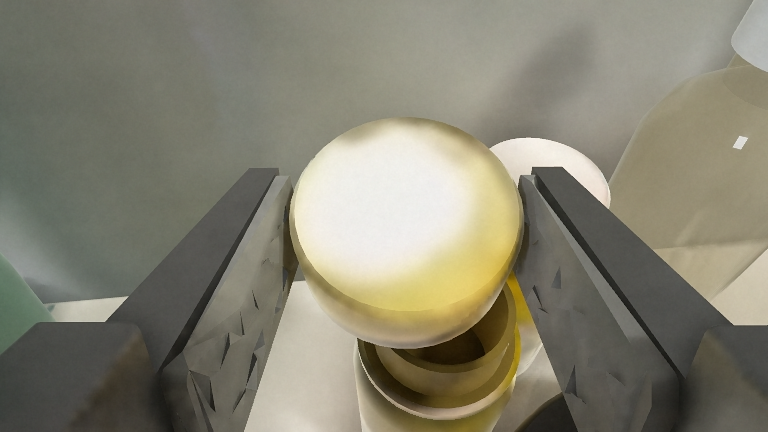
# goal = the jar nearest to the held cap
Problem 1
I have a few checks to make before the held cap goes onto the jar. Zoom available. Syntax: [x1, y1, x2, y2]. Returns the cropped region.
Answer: [240, 22, 650, 432]
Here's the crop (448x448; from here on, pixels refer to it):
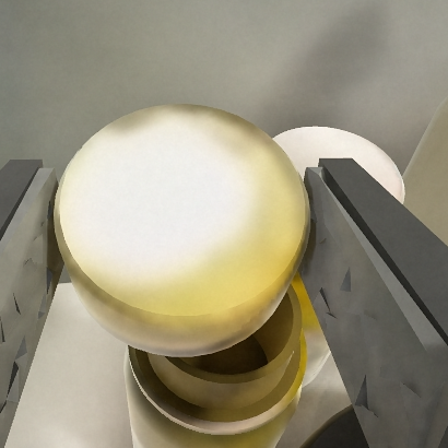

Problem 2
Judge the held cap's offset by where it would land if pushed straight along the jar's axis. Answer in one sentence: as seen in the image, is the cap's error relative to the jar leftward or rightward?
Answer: Its error is leftward.

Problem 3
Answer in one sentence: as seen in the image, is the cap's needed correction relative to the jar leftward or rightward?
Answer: Its needed correction is rightward.

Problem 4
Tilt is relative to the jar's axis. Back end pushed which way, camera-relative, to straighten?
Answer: Away from the camera.

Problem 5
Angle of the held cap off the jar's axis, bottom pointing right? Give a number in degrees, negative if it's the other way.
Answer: -1

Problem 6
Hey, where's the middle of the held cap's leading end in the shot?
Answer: (179, 248)

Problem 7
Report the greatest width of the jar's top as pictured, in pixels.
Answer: 160 px

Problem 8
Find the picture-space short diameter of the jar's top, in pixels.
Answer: 136 px

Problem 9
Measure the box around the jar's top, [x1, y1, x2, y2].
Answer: [144, 245, 302, 383]

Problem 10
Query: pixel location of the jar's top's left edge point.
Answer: (144, 296)

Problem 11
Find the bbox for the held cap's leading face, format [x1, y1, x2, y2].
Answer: [69, 158, 289, 359]

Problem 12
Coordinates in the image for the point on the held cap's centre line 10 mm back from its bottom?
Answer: (180, 214)

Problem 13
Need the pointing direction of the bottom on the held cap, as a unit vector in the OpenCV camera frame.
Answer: [0.02, 0.49, 0.87]

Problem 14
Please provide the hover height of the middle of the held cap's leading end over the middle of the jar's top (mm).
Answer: 15 mm

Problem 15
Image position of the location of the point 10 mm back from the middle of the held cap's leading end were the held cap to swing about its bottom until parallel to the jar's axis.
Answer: (181, 201)

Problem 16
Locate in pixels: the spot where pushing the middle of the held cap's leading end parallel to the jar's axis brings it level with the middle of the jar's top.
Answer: (176, 303)

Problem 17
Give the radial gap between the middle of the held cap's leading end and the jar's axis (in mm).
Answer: 8 mm

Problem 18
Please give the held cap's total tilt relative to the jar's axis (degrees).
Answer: 12 degrees
